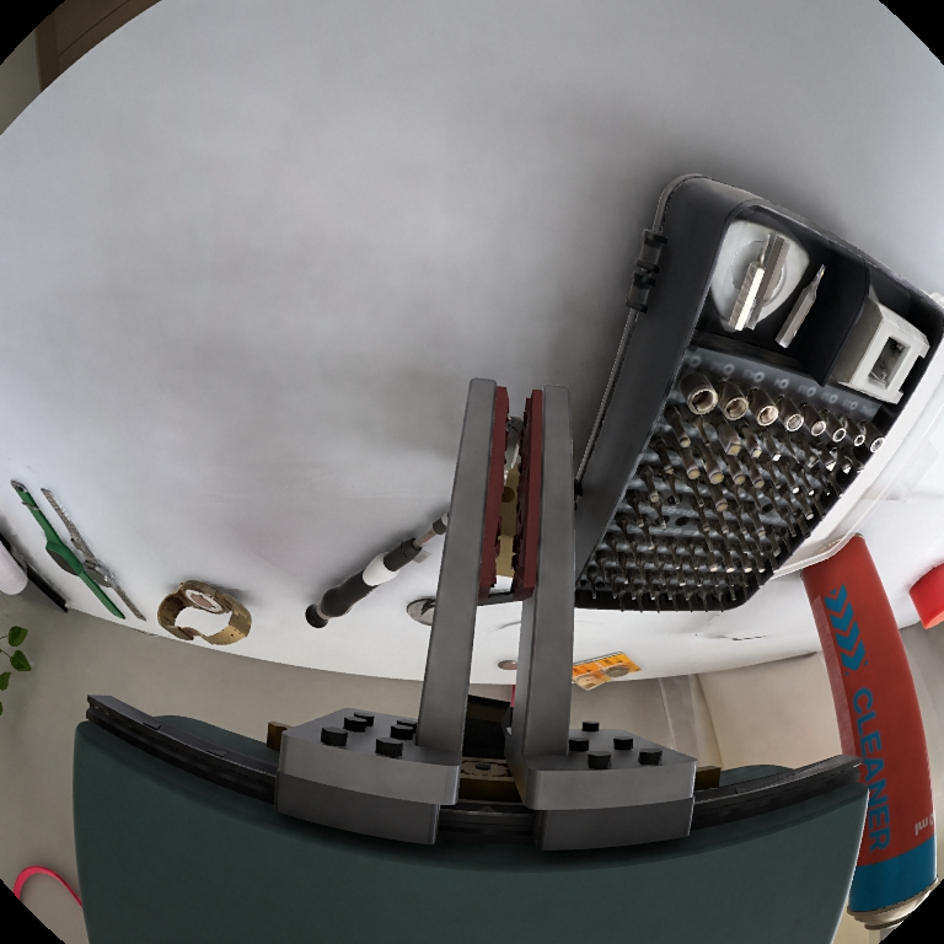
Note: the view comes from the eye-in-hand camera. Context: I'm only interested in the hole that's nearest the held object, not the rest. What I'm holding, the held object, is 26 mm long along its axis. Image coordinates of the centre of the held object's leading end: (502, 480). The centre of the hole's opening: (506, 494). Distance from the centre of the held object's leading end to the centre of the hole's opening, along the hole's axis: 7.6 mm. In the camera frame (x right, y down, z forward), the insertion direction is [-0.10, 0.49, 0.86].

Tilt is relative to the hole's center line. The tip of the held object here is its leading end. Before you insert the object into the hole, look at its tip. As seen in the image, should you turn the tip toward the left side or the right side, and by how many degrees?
The left side, 3 degrees
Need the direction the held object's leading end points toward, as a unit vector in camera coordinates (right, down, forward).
[-0.05, 0.50, 0.87]
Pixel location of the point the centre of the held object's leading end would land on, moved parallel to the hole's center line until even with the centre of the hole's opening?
(497, 493)
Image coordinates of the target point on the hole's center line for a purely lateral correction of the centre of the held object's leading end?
(510, 481)
